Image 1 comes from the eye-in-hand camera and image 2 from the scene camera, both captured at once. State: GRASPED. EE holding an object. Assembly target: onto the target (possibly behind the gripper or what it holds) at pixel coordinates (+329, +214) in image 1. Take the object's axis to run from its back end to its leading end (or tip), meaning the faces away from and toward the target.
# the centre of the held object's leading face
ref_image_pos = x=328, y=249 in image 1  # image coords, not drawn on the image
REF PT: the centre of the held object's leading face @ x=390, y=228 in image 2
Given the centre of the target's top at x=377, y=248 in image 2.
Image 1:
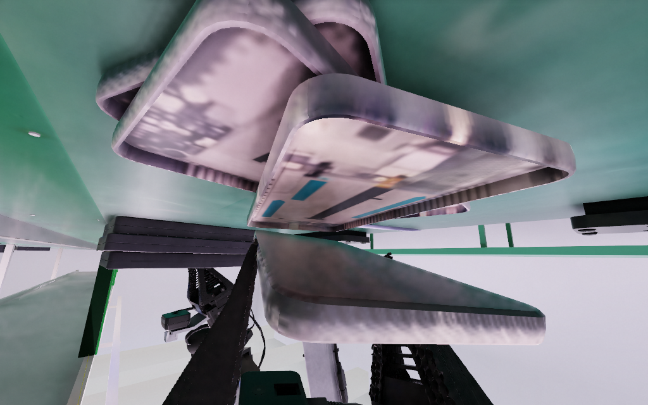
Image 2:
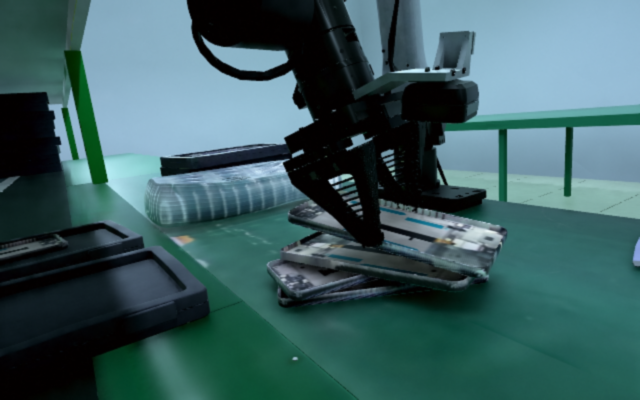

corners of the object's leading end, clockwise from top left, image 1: x=254, y=228, x=337, y=240, x=563, y=315, x=275, y=295
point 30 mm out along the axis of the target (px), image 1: x=329, y=274
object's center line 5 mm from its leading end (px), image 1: x=326, y=258
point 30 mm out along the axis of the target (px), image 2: x=375, y=214
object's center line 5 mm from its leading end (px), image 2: x=391, y=223
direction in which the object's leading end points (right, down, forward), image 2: [0.01, 0.93, 0.37]
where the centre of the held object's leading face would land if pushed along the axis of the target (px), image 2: x=392, y=249
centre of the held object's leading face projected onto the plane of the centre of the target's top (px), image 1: x=328, y=217

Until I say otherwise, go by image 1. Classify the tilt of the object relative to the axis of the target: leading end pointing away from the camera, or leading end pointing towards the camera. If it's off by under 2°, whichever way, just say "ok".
towards

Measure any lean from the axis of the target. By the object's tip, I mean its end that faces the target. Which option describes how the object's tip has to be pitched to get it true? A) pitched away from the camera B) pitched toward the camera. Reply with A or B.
A

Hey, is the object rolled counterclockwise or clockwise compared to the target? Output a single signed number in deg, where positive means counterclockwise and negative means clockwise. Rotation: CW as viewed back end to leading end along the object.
2

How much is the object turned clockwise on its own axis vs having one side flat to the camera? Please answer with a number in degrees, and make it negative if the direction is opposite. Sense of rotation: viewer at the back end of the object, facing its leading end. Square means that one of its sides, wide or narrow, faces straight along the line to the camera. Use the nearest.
20

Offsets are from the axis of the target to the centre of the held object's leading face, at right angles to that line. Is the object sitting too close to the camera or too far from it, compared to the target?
Too far

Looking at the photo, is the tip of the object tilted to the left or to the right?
To the right.

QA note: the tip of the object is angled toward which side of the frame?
Right

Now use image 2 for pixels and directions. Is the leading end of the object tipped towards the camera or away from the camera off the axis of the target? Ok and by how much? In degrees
away, 9°

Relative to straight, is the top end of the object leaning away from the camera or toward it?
It leans 9 degrees toward the camera.

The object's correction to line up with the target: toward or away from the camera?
Away
